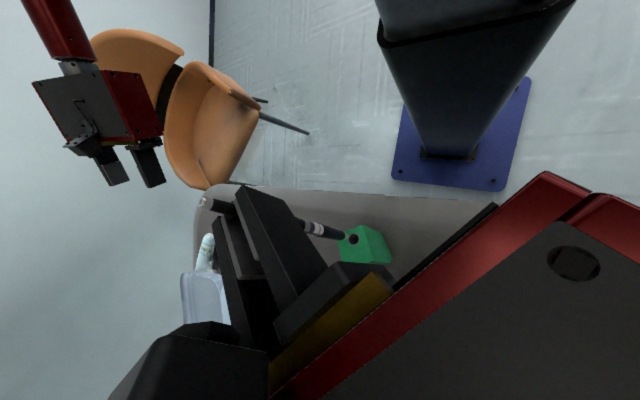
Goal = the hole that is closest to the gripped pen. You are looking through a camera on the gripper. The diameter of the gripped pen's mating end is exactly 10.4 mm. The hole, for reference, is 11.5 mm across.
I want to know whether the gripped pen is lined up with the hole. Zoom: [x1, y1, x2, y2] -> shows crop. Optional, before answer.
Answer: [290, 180, 390, 280]
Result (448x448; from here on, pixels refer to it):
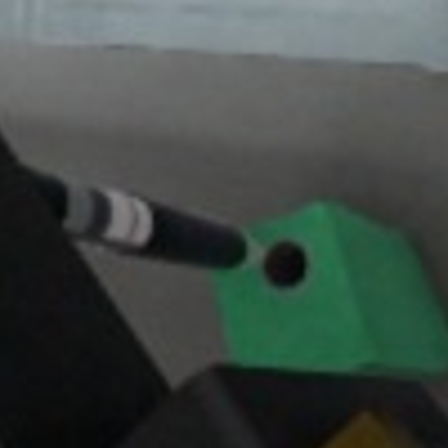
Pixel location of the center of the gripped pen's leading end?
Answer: (260, 256)
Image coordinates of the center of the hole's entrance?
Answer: (285, 264)
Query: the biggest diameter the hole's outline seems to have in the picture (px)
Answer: 49
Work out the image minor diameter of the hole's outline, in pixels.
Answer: 43
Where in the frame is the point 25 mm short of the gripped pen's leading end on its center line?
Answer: (205, 243)
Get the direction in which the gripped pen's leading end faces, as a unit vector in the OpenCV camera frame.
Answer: [0.56, 0.25, 0.79]
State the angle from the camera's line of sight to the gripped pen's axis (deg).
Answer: 27.0
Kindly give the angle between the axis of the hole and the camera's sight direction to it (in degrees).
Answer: 26.5
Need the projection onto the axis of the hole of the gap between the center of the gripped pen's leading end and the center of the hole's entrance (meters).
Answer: 0.0193
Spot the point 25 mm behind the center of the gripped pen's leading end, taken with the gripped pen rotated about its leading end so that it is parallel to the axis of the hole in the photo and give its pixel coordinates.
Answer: (204, 238)
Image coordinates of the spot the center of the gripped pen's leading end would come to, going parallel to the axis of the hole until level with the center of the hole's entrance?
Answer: (297, 267)
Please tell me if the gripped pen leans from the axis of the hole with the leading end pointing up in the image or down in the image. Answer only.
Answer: Up
